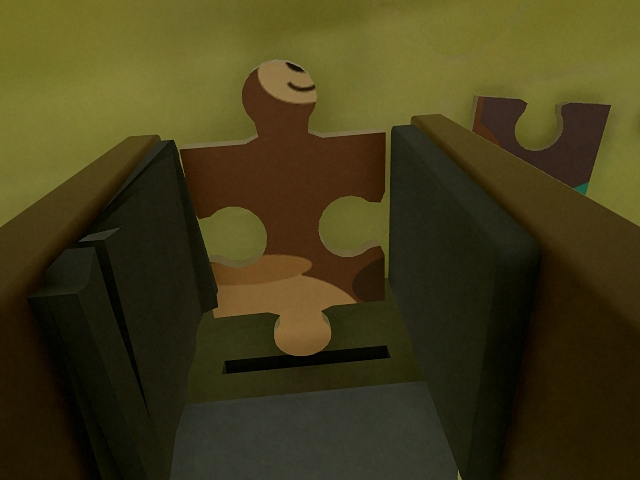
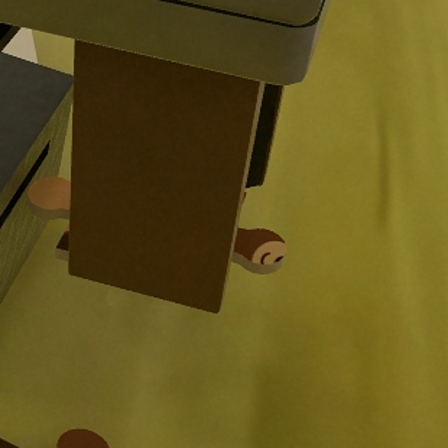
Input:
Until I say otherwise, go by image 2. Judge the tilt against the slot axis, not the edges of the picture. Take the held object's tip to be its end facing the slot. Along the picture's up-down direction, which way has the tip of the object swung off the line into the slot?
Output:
Downward
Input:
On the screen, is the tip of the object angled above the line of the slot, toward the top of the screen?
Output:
No
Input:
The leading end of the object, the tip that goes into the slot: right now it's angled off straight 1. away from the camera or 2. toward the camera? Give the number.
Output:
1
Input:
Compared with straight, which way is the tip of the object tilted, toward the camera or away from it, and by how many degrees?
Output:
Away from the camera, 4.1°
